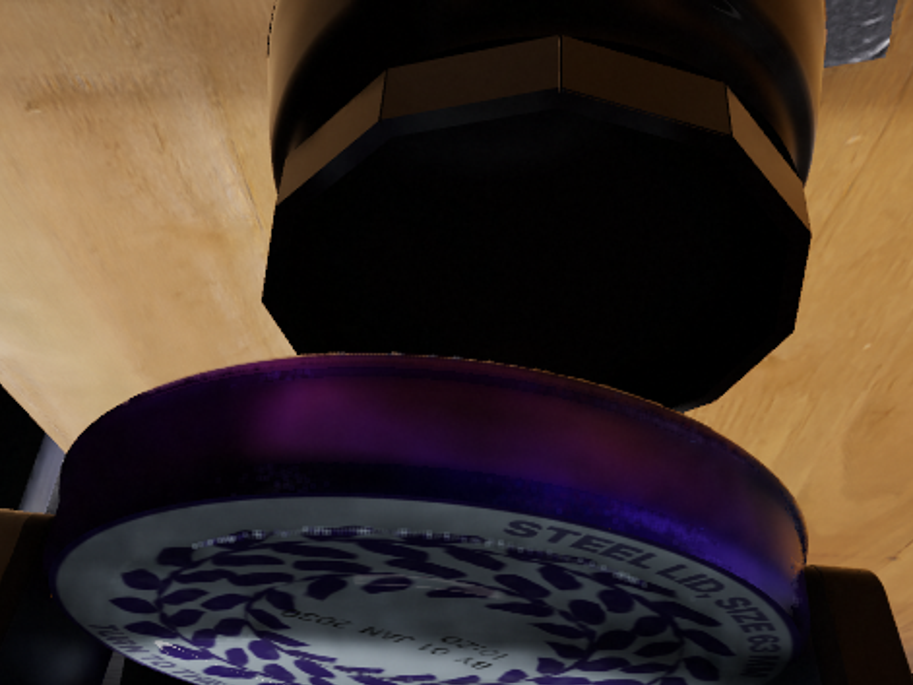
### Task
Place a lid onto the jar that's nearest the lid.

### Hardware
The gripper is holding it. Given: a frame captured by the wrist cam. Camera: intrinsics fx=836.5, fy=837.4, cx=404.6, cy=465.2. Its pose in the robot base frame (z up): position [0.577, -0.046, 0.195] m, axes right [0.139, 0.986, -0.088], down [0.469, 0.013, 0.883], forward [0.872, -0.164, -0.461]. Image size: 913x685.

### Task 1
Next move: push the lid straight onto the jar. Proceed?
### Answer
Not yet. Move the lid 0.0088 m right and 0.0023 m away from the camera. Then guide it straight on.
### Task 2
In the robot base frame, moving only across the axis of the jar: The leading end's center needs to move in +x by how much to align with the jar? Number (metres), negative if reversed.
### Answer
0.0031
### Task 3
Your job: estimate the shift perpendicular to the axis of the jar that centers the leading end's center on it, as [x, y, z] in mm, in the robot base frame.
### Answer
[3.1, 8.6, 0.0]
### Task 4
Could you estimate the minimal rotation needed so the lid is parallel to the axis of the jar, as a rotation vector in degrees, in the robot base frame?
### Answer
[0, 1, 0]
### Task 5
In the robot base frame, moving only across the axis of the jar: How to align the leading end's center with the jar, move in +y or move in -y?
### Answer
+y
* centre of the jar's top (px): (522, 317)
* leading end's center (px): (424, 559)
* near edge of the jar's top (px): (550, 90)
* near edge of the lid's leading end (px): (409, 347)
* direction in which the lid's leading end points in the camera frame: [0.09, -0.87, 0.48]
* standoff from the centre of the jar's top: 0.0312 m
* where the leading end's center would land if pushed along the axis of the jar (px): (445, 301)
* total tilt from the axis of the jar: 1 degree
